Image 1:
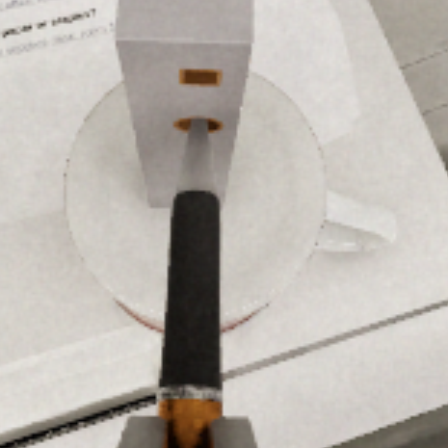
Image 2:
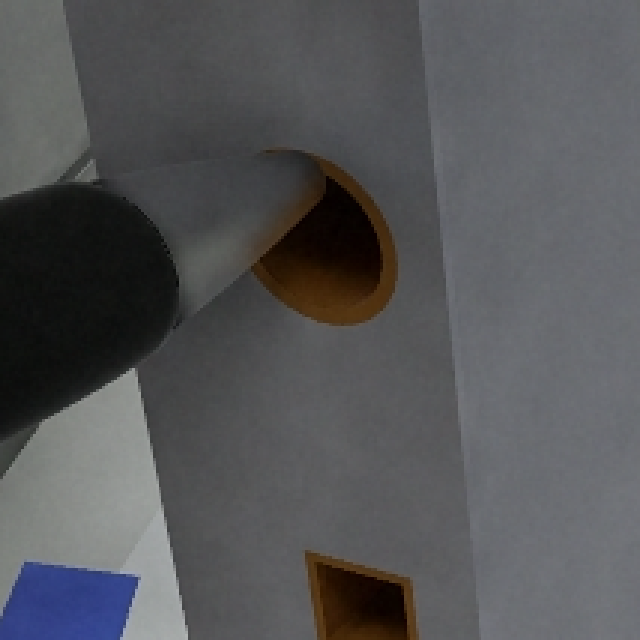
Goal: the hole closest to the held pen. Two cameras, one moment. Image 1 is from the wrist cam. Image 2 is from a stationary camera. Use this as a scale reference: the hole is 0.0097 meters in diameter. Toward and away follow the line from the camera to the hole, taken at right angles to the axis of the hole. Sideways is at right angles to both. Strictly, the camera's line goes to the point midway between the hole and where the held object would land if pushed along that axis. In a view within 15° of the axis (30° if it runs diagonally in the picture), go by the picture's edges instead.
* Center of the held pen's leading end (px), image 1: (198, 120)
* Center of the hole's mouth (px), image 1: (198, 125)
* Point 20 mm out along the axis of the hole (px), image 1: (195, 212)
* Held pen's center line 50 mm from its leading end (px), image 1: (190, 364)
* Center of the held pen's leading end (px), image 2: (301, 177)
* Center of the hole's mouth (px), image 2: (312, 238)
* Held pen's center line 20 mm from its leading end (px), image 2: (82, 279)
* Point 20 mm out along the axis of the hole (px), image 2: (105, 385)
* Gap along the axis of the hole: 0 mm
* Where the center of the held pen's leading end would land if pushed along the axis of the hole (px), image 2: (304, 175)
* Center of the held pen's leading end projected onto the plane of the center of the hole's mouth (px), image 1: (198, 119)
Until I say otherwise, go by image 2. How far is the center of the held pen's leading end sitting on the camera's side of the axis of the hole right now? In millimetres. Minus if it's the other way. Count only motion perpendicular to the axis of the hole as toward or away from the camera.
3
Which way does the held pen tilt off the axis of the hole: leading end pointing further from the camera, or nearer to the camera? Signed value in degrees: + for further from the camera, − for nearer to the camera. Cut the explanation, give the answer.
4
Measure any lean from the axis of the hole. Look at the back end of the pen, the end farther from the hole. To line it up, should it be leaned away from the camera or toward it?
Away
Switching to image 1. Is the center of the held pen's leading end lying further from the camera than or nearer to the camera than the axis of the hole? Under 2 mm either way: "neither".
Nearer
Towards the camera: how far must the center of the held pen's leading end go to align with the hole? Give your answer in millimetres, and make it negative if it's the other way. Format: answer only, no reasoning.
-4
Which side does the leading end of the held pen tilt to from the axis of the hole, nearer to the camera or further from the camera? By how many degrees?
Further, 7°
